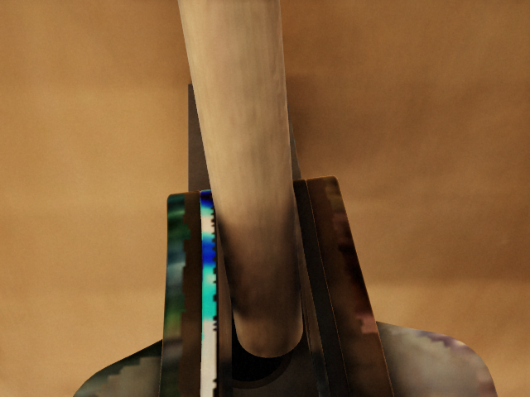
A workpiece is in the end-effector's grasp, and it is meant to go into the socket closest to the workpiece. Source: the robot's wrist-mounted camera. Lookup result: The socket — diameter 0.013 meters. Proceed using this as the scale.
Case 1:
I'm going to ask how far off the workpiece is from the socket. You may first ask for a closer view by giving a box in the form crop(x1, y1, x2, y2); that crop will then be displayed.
crop(120, 67, 450, 397)
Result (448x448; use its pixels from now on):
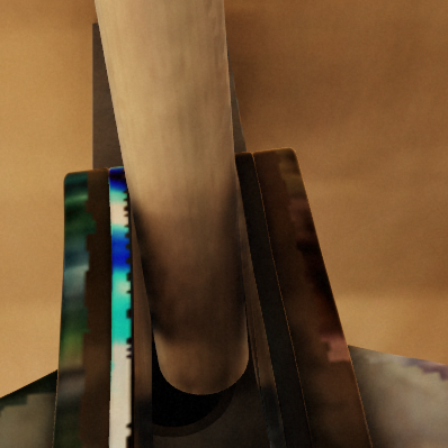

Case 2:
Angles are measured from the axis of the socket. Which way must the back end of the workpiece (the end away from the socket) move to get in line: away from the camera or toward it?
Toward it

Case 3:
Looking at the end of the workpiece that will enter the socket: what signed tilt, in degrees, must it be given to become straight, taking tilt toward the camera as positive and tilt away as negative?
-9°

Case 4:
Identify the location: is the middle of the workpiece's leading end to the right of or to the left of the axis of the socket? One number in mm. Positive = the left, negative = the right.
-4.0

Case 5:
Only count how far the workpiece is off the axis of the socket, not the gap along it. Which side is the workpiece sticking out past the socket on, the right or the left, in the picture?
right

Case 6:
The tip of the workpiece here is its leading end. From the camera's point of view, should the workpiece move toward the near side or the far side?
Toward the near side.

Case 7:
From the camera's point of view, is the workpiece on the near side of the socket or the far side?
The far side.

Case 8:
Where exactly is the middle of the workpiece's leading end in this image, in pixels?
(203,360)

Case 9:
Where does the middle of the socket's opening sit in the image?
(175,379)

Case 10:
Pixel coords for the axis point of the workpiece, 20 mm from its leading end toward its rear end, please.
(190,247)

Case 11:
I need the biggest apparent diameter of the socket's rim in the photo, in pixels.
101

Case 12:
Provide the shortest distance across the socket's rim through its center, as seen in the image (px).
90

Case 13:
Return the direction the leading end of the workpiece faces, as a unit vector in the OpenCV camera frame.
[0.08, 0.78, 0.62]

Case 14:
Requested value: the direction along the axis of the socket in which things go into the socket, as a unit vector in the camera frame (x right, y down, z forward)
[0.07, 0.67, 0.74]

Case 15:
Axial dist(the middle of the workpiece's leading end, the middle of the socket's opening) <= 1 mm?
yes

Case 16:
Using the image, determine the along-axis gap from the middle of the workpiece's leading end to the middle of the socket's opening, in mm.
0.9

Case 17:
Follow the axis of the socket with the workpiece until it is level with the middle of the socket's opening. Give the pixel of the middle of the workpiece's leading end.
(204,364)

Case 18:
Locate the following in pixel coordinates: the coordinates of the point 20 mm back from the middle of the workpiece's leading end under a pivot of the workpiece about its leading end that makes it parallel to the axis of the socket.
(191,269)
